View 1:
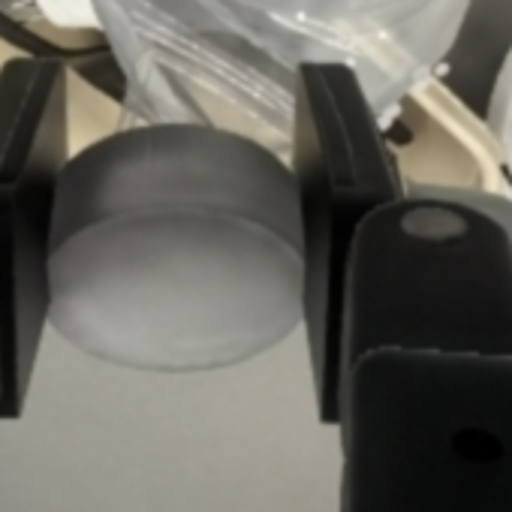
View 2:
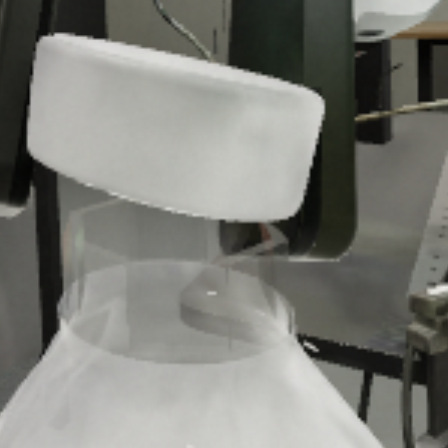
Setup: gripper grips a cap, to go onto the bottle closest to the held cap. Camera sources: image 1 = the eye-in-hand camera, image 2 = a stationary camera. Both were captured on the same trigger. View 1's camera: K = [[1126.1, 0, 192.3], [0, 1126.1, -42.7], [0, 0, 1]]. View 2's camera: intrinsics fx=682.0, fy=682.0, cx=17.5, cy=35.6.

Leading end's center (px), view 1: [175, 209]
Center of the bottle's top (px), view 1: [205, 160]
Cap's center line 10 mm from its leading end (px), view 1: [175, 283]
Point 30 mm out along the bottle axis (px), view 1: [131, 383]
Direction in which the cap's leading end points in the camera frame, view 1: [-0.01, -0.62, 0.79]
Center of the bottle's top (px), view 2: [167, 225]
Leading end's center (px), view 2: [151, 171]
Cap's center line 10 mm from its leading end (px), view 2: [172, 79]
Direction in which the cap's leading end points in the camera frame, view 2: [-0.20, 0.98, 0.07]
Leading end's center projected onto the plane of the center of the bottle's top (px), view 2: [154, 231]
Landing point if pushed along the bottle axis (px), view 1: [189, 167]
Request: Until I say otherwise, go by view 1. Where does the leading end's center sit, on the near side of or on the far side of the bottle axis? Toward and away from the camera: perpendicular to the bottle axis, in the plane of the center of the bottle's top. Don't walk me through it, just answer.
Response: Far side
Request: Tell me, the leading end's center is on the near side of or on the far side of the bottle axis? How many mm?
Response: Far side, 2.1 mm
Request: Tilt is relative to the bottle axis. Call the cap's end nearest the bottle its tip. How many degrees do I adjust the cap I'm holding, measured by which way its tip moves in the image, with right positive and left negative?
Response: 15°
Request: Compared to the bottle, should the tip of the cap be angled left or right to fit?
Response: Right.
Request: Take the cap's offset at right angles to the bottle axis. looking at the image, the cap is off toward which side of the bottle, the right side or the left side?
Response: the left side
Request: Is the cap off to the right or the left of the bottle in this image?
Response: The left
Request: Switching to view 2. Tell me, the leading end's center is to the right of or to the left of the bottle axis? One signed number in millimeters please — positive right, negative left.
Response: -1.5
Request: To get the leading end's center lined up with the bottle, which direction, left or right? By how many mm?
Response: Right, 1.5 mm
